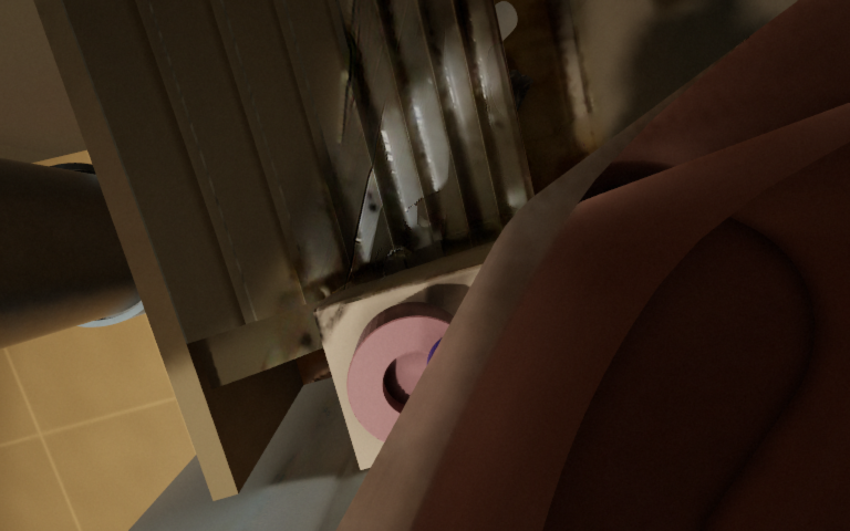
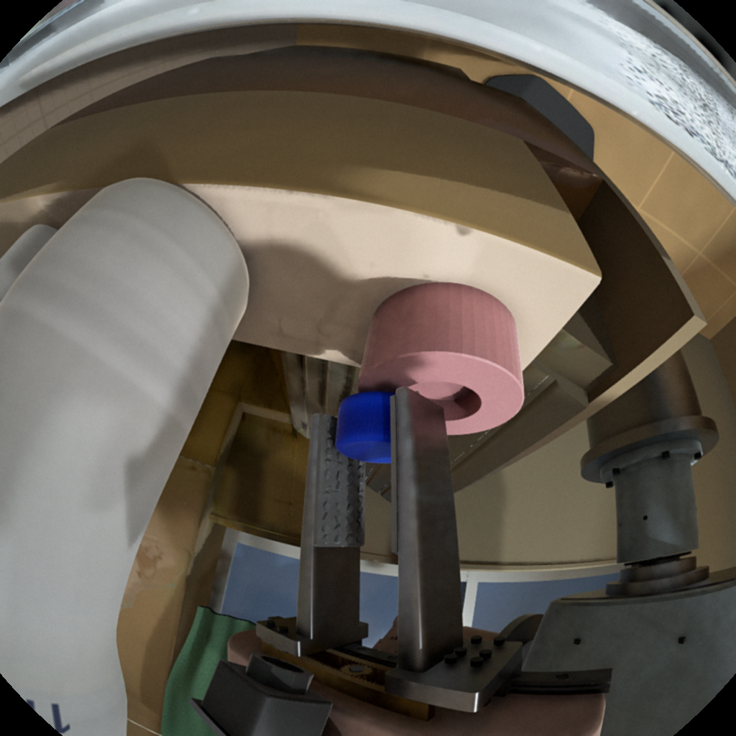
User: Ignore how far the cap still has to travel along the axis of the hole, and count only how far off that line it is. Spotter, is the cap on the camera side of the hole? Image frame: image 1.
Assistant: Yes
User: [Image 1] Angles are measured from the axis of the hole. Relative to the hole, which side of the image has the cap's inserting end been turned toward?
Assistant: Right
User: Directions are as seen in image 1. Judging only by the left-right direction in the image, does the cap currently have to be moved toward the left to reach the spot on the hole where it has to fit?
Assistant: Yes
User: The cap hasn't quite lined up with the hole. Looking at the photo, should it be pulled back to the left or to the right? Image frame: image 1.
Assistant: It should be pulled back to the left.
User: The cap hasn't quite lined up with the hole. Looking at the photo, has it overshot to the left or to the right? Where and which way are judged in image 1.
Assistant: It has overshot to the right.
